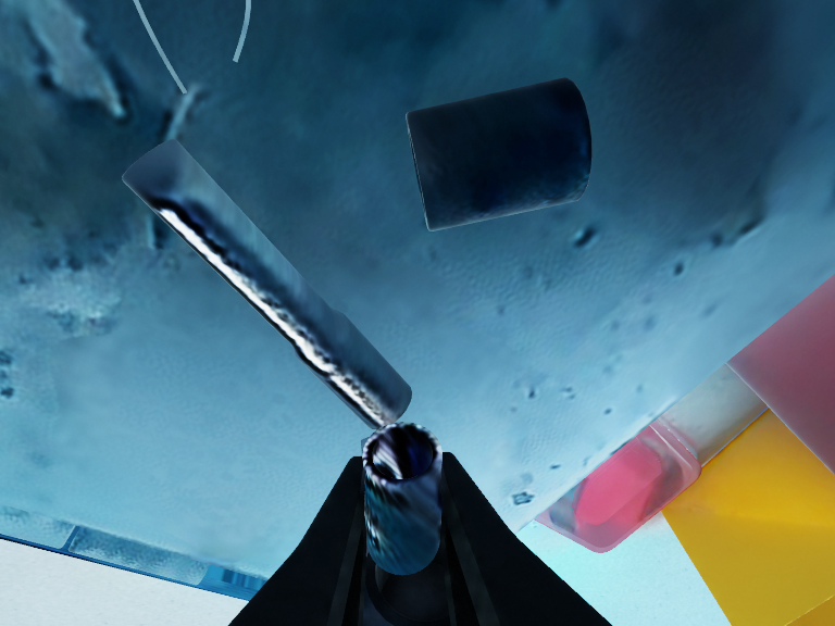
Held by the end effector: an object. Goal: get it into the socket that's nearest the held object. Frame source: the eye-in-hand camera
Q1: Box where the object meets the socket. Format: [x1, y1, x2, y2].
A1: [250, 326, 550, 626]
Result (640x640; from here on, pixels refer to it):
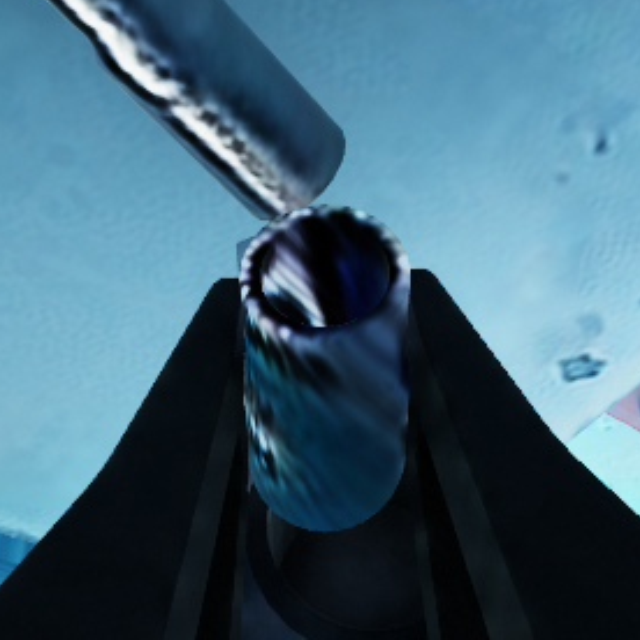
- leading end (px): [327, 450]
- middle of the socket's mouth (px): [371, 514]
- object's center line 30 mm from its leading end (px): [325, 284]
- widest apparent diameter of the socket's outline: 213 px
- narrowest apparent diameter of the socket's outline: 208 px
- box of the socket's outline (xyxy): [267, 419, 476, 631]
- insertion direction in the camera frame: [-0.01, 0.87, 0.50]
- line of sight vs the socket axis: 30°
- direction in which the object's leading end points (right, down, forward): [-0.01, 0.83, 0.56]
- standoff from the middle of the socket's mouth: 3.0 mm
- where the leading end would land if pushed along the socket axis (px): [327, 466]
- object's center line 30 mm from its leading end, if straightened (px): [324, 265]
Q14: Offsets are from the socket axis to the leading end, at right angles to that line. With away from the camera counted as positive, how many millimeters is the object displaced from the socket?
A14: 5.7 mm
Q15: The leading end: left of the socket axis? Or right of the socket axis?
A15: left
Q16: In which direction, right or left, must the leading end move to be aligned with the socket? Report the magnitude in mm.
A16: right, 5.1 mm
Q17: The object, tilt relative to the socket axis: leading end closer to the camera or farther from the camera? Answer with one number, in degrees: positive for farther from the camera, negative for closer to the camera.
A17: 4
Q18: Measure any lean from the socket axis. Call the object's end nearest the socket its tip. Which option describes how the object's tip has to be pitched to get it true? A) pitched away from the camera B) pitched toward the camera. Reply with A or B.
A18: B
